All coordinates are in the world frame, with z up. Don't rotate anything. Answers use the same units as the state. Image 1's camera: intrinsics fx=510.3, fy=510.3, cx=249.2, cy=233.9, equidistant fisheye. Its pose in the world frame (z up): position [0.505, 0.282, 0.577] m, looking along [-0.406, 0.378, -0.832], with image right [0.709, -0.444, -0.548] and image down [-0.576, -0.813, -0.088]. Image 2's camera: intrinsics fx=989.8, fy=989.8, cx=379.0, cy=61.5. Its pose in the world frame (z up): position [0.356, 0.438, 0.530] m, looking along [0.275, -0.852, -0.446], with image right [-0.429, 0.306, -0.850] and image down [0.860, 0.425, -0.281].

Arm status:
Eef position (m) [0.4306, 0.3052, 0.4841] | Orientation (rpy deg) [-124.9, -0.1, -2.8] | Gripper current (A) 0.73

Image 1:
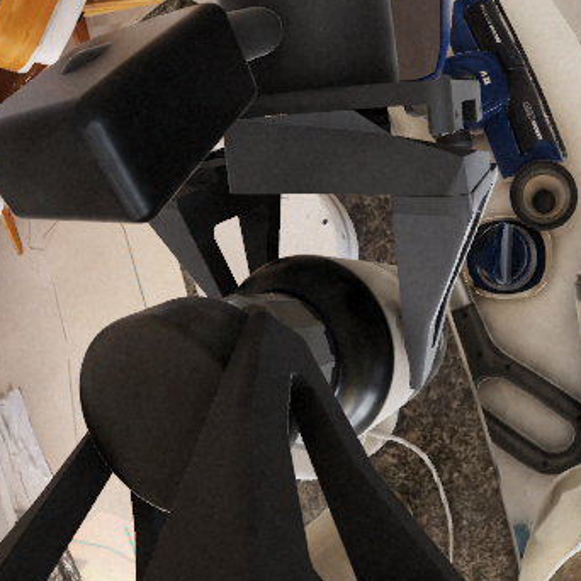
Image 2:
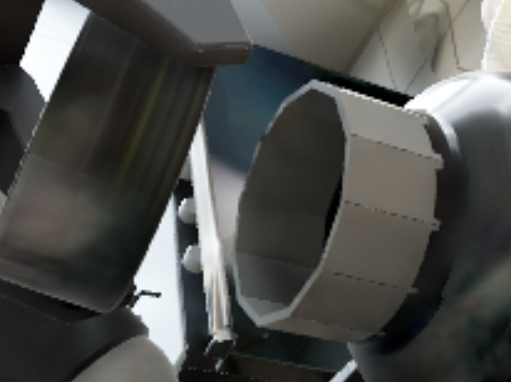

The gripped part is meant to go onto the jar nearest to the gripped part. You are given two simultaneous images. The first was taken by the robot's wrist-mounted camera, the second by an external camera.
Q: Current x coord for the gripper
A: 0.4306 m
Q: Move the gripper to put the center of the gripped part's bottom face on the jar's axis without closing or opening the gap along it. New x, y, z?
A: [0.4276, 0.3098, 0.4841]
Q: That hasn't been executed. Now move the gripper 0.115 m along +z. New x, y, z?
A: [0.4306, 0.3052, 0.5991]
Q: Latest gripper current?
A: 0.73 A
